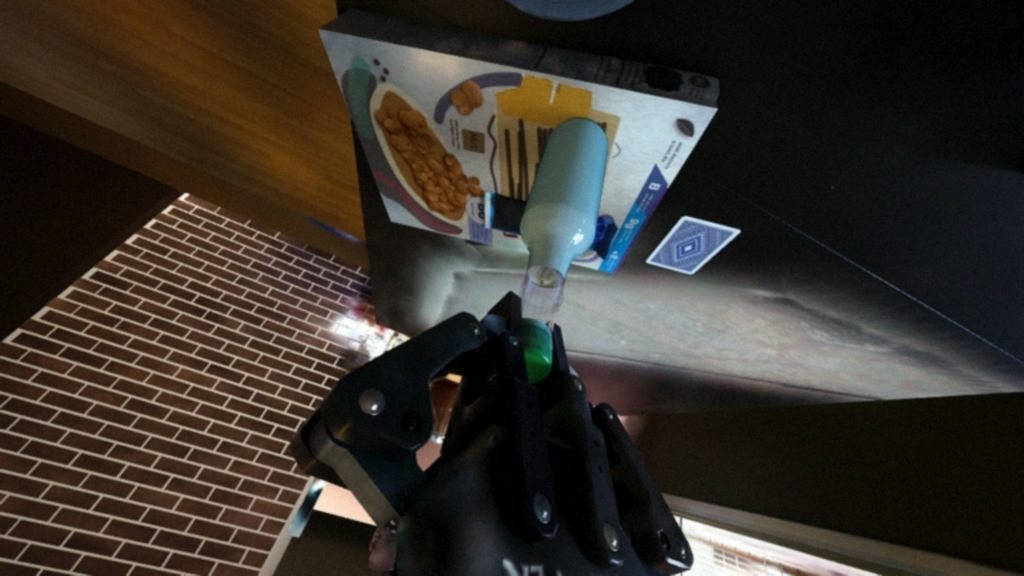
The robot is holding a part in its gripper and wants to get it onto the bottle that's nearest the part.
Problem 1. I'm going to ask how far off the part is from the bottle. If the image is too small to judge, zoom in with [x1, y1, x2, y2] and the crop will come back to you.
[470, 270, 570, 370]
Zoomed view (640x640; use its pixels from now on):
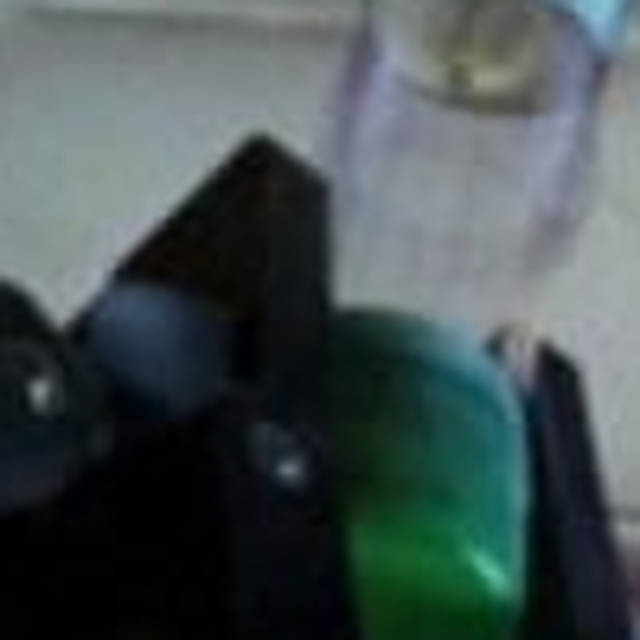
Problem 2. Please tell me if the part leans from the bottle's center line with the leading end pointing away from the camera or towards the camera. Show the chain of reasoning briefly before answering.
If it were straight, the part would be seen about 68° from end-on
It's seen about 45° from end-on
Its back end leans 68 - 45 = 23° towards the camera, so its leading end points away from the camera
Answer: Away
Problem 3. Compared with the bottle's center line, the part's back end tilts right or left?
Right
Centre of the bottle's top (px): [406, 360]
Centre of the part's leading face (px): [362, 422]
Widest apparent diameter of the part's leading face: 319 px
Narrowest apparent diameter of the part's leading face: 226 px
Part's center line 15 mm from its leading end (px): [354, 568]
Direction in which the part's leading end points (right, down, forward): [0.08, -0.59, 0.80]
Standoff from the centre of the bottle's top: 6.2 mm
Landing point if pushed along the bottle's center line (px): [379, 354]
